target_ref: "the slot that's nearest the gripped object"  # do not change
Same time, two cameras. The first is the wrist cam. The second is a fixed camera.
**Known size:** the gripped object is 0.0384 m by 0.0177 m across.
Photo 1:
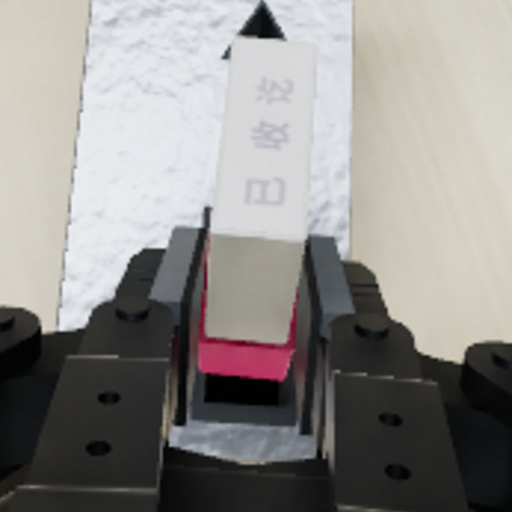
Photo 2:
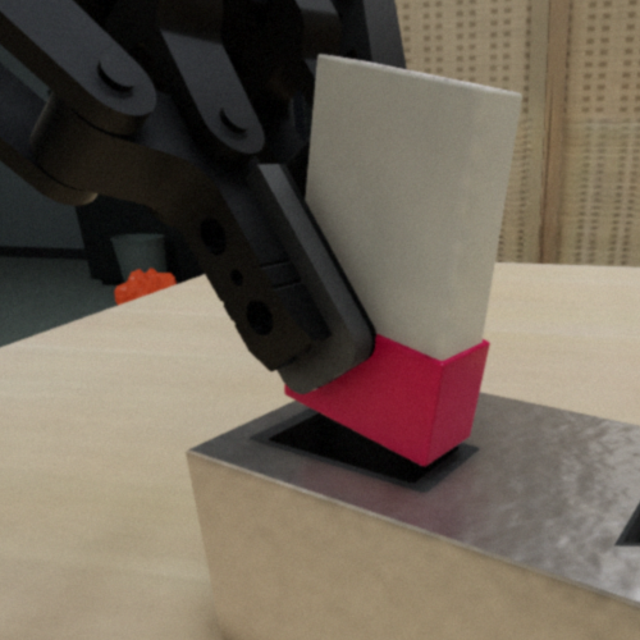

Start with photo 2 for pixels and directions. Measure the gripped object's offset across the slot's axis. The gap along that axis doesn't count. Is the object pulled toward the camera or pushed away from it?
pulled
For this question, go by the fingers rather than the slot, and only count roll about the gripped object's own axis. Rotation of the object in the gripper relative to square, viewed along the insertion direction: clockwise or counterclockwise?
Clockwise
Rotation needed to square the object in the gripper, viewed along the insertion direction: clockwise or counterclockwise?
Counterclockwise
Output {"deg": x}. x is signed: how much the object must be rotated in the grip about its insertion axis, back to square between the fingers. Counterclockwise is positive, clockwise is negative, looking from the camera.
{"deg": 2}
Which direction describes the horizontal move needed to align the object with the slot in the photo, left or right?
Left
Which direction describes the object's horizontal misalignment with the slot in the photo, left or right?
Right
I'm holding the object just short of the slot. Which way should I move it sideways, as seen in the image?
Left.
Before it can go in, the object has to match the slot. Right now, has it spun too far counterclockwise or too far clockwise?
clockwise
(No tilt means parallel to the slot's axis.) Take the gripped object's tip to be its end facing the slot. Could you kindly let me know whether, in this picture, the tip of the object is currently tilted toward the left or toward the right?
The tip is tilted toward the left.
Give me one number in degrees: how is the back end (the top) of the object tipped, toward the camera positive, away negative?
+7°
